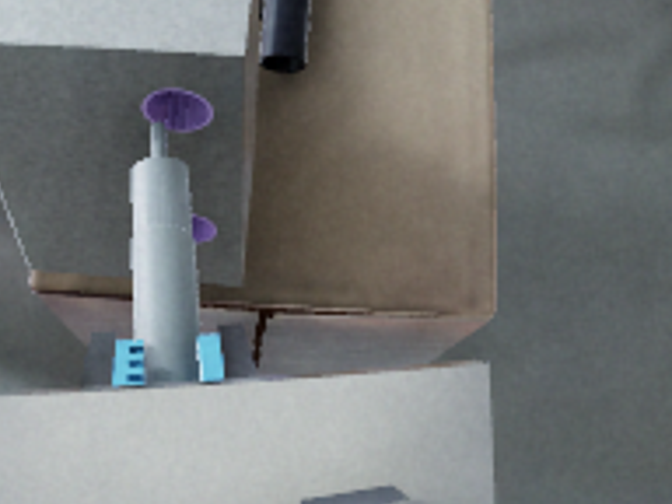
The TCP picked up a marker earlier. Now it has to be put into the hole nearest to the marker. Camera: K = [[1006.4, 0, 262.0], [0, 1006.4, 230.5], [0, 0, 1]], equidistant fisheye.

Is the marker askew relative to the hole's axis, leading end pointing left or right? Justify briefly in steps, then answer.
Leading end at (157, 122)
30 mm back along its center line: (165, 288)
If it were straight, that would be at (133, 287)
The difference has a component of 32.2 px right
At about 6.71 px/mm, that's 32.2 / 6.71 = 4.8 mm
Its tail end leans asin(4.8 / 30) = 9° that way, so its leading end points left
Final answer: left

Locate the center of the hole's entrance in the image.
(177, 110)

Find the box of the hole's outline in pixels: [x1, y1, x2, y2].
[145, 91, 209, 129]

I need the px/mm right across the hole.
6.0

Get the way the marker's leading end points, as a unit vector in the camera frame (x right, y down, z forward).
[-0.09, -0.88, 0.47]

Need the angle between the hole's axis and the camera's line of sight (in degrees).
54

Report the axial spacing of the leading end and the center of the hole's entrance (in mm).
3.4

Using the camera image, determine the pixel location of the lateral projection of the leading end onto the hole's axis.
(175, 127)

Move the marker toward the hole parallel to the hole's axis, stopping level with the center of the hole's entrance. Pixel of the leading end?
(160, 105)
